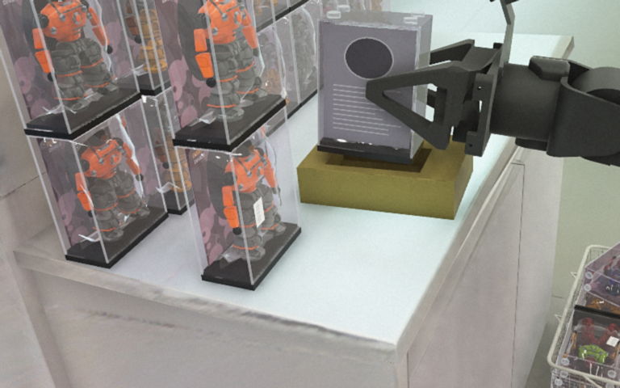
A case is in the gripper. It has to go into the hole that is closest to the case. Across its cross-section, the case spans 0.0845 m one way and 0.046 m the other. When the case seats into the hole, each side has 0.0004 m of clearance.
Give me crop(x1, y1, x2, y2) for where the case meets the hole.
crop(290, 0, 570, 280)
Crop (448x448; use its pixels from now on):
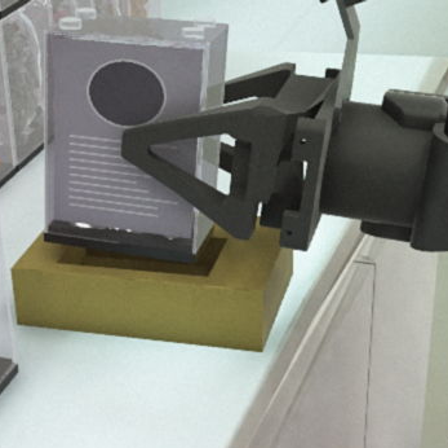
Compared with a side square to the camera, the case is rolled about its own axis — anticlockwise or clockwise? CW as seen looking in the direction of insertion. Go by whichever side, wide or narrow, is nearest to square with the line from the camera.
clockwise
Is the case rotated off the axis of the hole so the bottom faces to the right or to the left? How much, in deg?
left, 5°
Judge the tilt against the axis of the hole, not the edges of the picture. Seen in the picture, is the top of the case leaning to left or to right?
right
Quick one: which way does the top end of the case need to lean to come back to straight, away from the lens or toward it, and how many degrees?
Toward the lens, 2°
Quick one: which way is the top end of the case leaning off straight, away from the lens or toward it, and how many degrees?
Away from the lens, 2°
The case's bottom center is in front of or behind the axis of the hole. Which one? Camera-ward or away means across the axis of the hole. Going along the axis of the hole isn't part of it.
behind
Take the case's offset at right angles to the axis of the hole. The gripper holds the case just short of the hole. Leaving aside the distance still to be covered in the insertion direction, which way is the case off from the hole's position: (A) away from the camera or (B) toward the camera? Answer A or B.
A
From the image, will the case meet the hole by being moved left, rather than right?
No
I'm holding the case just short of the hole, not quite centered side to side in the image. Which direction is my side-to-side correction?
Rightward.
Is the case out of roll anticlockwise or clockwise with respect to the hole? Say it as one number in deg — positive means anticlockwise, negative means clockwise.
1
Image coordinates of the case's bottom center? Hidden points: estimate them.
(129, 236)
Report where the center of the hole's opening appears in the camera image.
(142, 250)
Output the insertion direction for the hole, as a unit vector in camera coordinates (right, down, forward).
[0.10, 0.87, 0.48]
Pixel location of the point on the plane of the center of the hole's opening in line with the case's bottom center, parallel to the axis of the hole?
(130, 247)
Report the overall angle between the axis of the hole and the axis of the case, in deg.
5°
